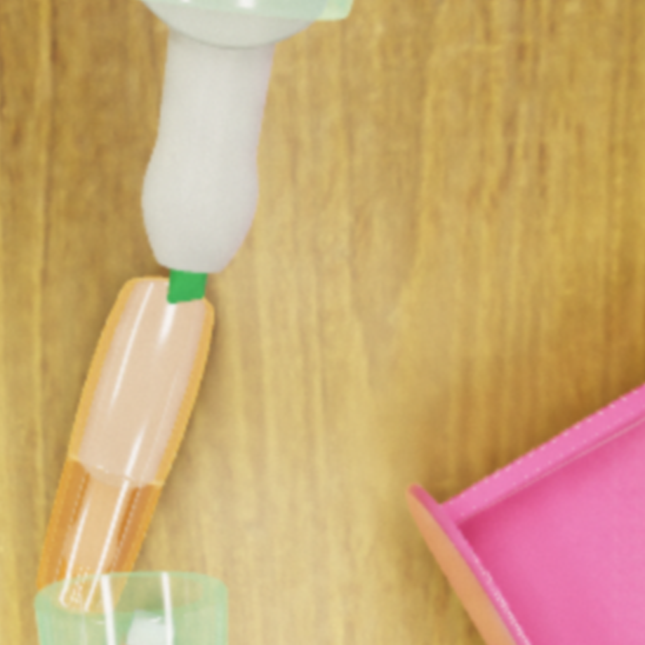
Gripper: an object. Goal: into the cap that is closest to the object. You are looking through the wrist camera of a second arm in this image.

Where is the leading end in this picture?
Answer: (183, 305)

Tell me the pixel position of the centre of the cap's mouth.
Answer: (130, 593)

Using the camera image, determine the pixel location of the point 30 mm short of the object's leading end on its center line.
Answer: (222, 36)

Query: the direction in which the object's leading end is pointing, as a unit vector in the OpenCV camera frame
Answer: [-0.11, 0.83, 0.55]

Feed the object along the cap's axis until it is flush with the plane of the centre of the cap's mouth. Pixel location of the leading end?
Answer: (195, 582)

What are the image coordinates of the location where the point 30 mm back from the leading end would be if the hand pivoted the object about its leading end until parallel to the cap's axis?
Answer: (171, 31)

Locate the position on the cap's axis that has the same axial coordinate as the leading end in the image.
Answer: (112, 313)

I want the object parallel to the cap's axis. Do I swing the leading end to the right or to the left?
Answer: right

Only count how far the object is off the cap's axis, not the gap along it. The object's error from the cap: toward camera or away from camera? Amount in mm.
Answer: Away from camera, 2.5 mm.

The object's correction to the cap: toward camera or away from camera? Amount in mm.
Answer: Toward camera, 2.5 mm.

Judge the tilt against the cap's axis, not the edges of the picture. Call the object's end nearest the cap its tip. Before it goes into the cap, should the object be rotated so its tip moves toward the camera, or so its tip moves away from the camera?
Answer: It should be rotated so its tip moves toward the camera.

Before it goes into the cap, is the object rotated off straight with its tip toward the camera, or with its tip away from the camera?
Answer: It's rotated with its tip away from the camera.

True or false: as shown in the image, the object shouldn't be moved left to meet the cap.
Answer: False

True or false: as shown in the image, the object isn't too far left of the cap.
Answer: True
